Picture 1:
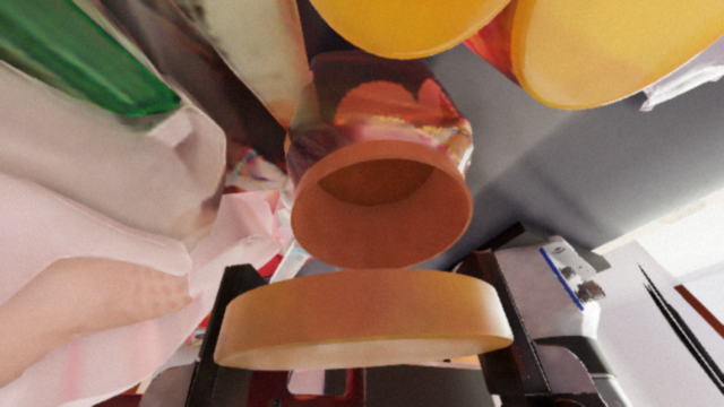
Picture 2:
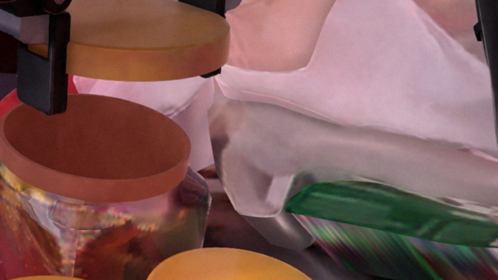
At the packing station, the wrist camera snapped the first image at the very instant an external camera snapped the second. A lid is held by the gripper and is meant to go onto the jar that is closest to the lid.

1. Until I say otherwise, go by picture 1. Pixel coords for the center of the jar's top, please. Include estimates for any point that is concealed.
(381, 228)
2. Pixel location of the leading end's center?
(363, 316)
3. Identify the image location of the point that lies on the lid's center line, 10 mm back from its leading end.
(365, 353)
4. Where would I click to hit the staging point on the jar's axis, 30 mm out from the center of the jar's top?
(390, 300)
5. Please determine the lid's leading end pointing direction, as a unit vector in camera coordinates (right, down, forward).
[-0.06, -0.80, 0.60]
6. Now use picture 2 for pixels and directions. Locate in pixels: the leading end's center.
(125, 48)
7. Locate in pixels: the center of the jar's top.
(96, 134)
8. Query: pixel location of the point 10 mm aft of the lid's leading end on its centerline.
(126, 22)
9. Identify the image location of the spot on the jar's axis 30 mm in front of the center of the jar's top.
(106, 63)
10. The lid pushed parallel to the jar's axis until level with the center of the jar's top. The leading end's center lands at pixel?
(114, 129)
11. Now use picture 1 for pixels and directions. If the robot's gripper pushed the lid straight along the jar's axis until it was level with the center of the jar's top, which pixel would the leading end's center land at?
(359, 230)
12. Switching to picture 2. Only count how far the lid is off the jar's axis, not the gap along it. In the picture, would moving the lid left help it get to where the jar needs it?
Yes
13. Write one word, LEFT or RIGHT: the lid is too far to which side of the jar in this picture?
RIGHT
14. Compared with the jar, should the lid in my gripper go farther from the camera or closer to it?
It should go closer to the camera.
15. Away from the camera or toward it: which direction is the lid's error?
Away from the camera.
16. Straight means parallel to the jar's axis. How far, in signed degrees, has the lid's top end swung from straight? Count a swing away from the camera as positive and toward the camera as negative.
+4.7°
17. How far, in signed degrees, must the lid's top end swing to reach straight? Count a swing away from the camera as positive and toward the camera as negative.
-4.7°
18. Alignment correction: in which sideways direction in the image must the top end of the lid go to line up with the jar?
Right
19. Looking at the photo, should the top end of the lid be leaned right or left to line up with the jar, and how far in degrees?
Right, 5.4°
